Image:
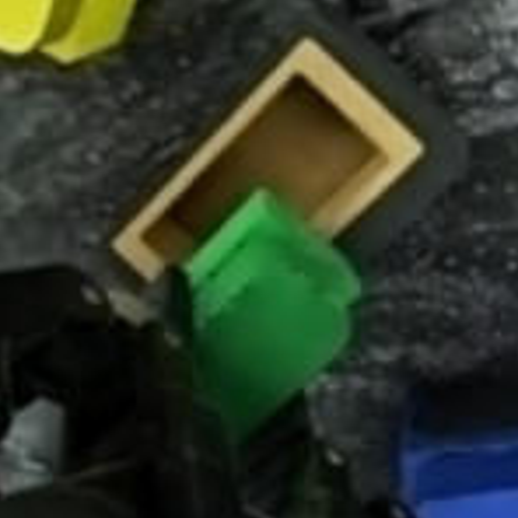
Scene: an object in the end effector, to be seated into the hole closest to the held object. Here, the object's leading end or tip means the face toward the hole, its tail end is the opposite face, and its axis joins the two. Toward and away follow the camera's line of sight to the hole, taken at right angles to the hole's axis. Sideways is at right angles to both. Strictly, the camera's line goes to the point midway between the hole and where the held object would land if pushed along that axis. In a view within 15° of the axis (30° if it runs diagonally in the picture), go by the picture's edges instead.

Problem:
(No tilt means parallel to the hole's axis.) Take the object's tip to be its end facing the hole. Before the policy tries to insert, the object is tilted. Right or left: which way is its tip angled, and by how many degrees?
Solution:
Left, 13 degrees
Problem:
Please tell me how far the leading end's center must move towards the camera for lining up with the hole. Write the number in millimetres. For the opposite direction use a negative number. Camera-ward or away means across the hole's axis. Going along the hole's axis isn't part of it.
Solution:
+27.9
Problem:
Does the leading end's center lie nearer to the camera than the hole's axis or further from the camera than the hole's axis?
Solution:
Further
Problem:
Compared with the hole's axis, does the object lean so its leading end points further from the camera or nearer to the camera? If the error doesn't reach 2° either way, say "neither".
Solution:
Further
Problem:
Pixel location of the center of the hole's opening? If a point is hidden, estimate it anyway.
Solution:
[258, 201]
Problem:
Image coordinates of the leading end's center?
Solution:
[222, 310]
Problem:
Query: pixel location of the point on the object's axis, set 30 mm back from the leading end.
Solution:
[226, 369]
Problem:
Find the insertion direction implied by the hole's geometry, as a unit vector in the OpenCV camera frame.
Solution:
[0.27, -0.18, 0.95]
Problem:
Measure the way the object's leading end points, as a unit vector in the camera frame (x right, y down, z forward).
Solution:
[0.01, -0.16, 0.99]
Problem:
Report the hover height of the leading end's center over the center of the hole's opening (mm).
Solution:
9.0 mm
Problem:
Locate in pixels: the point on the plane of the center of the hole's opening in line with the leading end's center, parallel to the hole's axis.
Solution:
[230, 295]
